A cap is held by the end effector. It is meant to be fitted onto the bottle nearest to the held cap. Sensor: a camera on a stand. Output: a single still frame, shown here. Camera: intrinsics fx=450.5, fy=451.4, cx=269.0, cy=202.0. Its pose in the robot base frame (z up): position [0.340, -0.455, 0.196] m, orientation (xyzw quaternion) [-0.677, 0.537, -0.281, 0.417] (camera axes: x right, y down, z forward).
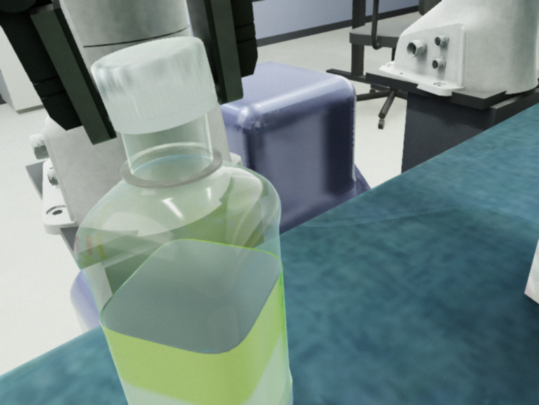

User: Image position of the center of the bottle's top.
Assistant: (171, 161)
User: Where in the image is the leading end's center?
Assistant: (165, 111)
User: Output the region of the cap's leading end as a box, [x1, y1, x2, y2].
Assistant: [111, 91, 217, 134]
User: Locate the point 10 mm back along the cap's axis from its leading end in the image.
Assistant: (154, 78)
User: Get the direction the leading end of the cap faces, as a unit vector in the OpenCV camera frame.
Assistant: [0.18, 0.83, 0.52]
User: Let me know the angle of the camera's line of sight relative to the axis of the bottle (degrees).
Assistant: 67
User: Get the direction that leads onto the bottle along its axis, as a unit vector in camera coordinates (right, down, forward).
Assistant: [0.07, 0.87, 0.50]
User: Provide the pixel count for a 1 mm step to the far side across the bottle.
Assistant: 1.3
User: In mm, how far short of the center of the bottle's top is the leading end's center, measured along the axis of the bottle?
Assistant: 16.3 mm
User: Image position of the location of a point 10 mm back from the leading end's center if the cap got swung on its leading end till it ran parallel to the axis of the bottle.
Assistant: (158, 77)
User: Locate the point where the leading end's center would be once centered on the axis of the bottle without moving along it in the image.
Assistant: (162, 111)
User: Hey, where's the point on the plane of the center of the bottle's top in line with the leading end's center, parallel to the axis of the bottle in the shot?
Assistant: (174, 161)
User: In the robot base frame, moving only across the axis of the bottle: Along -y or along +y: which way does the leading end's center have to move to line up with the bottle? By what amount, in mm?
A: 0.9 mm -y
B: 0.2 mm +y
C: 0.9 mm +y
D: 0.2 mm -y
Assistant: C
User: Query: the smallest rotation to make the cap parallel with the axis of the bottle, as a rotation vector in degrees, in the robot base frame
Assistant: [6, 4, 0]
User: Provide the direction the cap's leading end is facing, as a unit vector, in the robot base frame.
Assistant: [0.07, -0.10, -0.99]
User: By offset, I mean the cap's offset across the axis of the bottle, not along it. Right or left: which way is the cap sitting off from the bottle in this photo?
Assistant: right
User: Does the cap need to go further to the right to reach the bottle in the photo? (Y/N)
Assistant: N
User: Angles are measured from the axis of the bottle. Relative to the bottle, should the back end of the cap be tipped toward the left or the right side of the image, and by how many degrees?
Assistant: Toward the right side, 7 degrees
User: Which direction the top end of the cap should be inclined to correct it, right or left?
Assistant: It should be inclined to the right.
